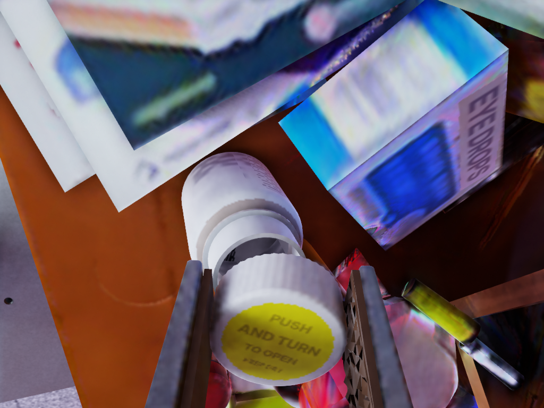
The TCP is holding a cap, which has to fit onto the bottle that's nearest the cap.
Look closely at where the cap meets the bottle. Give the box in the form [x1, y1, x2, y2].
[160, 140, 370, 350]
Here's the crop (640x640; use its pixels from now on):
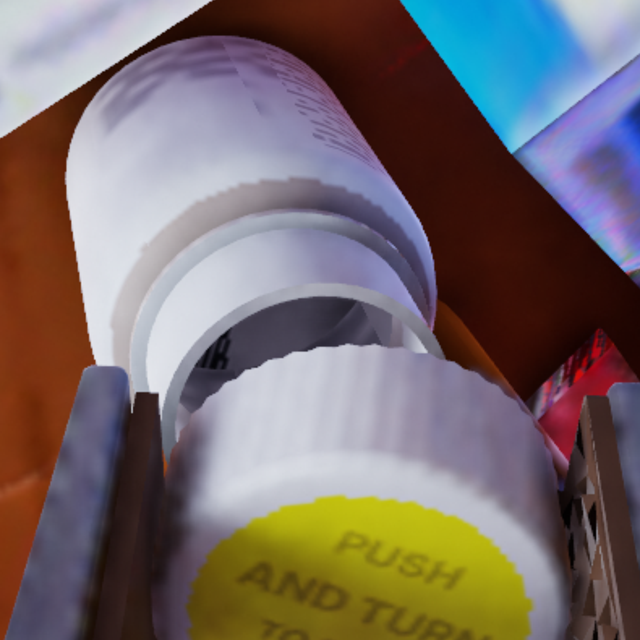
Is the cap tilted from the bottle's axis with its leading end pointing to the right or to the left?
right
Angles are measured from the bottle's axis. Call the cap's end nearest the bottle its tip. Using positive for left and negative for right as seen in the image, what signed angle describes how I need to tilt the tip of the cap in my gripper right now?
16°
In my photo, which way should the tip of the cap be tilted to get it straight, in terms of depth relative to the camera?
Away from the camera
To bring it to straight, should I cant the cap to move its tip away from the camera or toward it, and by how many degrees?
Tip away from the camera, 3°
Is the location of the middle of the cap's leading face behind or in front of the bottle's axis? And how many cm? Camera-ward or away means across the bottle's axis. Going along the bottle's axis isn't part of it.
behind, 0.1 cm
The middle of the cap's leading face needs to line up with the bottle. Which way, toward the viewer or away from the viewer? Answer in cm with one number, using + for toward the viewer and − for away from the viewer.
0.1
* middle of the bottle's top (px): (309, 415)
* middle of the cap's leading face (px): (360, 498)
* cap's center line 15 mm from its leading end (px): (359, 621)
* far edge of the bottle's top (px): (354, 524)
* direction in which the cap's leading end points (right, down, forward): [0.02, -0.53, 0.85]
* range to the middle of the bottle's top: 15.2 cm
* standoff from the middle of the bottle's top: 1.5 cm
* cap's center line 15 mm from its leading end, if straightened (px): (403, 600)
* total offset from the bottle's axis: 0.2 cm
